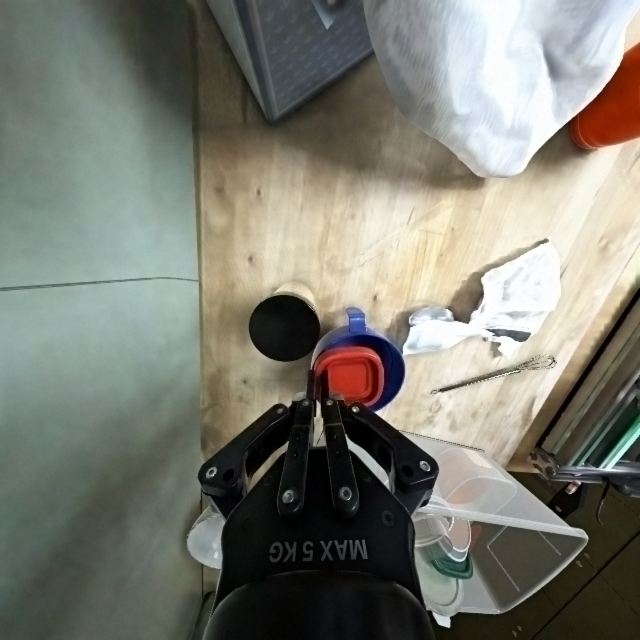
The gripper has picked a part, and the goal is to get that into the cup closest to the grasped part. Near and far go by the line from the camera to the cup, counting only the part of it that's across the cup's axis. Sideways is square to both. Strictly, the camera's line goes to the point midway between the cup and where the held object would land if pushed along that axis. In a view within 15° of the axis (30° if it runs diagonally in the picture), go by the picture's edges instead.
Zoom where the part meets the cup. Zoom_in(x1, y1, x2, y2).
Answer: zoom_in(240, 250, 460, 470)
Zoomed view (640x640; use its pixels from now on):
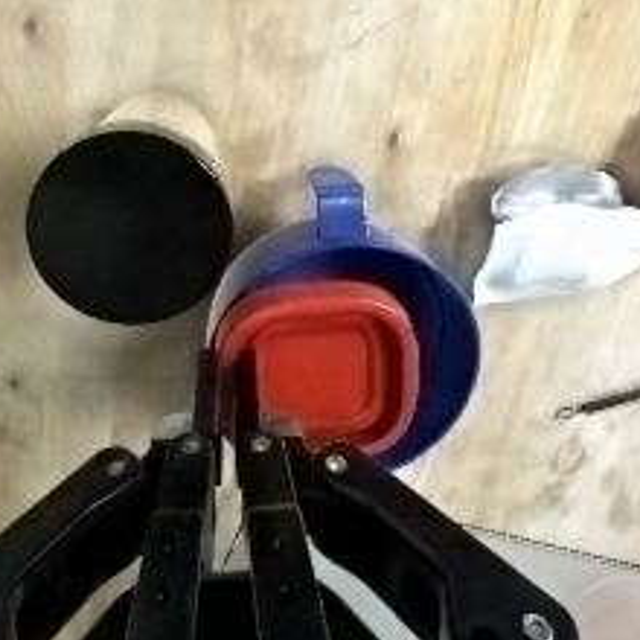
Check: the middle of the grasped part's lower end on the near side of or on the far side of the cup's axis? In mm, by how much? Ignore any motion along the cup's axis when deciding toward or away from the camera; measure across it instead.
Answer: Near side, 16 mm
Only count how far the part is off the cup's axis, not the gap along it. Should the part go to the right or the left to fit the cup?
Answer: It should go to the right.
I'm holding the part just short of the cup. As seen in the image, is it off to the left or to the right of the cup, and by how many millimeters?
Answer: To the left, 12 mm
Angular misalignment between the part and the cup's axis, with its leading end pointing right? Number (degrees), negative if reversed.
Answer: 4
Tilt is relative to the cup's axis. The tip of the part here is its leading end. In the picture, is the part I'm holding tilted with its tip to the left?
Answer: No
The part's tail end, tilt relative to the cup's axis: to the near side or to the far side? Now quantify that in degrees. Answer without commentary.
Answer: Far side, 1 deg
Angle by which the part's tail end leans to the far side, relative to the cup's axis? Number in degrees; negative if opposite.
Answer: 1
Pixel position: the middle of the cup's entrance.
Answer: (344, 373)
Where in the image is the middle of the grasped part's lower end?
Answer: (309, 372)
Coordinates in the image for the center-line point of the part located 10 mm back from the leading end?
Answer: (314, 391)
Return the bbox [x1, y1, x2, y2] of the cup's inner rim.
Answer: [210, 248, 476, 481]
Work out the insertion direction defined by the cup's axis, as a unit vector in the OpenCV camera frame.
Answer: [-0.06, -0.30, 0.95]
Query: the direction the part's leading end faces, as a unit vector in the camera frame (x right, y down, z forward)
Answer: [-0.02, -0.34, 0.94]
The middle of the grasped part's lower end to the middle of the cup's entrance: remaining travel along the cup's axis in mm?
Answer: 14 mm
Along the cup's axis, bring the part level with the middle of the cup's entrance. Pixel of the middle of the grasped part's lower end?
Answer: (302, 349)
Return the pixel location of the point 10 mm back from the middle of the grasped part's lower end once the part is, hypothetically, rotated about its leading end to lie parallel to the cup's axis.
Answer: (315, 390)
